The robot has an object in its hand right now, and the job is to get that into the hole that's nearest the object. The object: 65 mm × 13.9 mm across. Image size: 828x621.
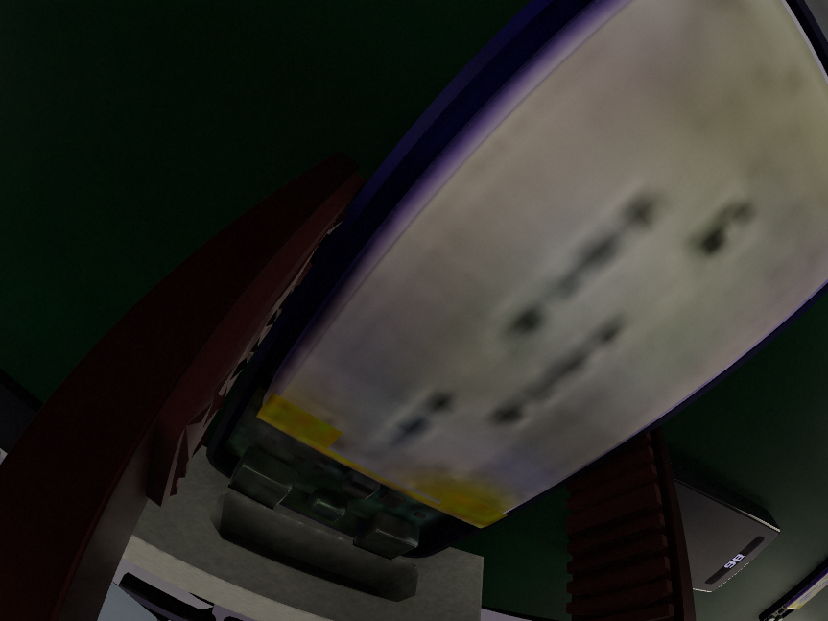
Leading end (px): x=318, y=509
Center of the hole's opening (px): x=317, y=552
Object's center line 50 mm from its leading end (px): x=438, y=410
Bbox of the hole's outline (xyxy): [210, 494, 418, 601]
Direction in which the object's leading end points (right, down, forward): [-0.64, 0.58, 0.50]
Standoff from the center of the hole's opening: 0.018 m
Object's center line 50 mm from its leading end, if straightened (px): x=396, y=399
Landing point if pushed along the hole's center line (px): x=302, y=531

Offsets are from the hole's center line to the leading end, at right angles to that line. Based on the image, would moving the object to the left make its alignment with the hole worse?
Yes

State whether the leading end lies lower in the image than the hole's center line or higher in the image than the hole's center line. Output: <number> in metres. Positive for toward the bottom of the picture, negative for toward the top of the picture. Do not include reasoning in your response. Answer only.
-0.005

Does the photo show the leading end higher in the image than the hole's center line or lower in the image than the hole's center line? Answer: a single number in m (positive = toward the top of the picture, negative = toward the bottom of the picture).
0.005

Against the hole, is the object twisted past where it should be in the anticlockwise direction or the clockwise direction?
anticlockwise

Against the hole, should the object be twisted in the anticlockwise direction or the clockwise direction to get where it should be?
clockwise

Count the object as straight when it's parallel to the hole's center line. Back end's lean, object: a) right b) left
a

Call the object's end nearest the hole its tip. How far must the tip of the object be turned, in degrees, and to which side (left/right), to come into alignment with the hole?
10 degrees, right
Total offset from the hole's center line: 0.008 m
